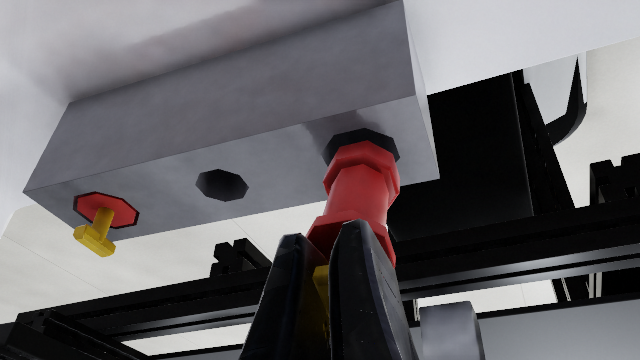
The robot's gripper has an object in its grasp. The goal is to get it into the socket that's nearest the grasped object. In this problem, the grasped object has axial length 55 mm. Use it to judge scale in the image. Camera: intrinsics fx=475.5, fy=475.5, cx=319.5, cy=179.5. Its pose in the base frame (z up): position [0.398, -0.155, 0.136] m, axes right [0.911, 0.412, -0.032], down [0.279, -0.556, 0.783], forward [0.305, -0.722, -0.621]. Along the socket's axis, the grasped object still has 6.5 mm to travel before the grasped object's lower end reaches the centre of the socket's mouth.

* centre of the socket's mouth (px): (360, 155)
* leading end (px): (363, 172)
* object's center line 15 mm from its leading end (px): (358, 199)
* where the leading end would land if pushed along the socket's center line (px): (363, 154)
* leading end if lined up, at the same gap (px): (360, 173)
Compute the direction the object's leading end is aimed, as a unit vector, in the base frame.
[0.29, -0.29, -0.91]
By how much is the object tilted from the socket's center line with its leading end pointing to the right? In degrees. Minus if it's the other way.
6
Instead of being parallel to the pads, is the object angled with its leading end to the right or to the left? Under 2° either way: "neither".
neither
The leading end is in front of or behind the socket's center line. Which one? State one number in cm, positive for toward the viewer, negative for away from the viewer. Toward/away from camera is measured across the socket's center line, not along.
0.05
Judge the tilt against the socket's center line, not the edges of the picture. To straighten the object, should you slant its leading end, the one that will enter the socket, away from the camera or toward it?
toward
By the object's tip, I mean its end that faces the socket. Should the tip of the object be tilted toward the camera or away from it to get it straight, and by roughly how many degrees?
Toward the camera, 23°
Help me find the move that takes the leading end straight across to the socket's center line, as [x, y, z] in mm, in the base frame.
[-0.4, -0.8, 0.0]
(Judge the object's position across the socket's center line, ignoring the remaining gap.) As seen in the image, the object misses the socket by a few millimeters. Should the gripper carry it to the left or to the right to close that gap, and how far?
To the left, 0.8 mm
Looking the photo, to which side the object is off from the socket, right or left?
Right
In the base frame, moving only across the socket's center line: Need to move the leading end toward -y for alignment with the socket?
yes
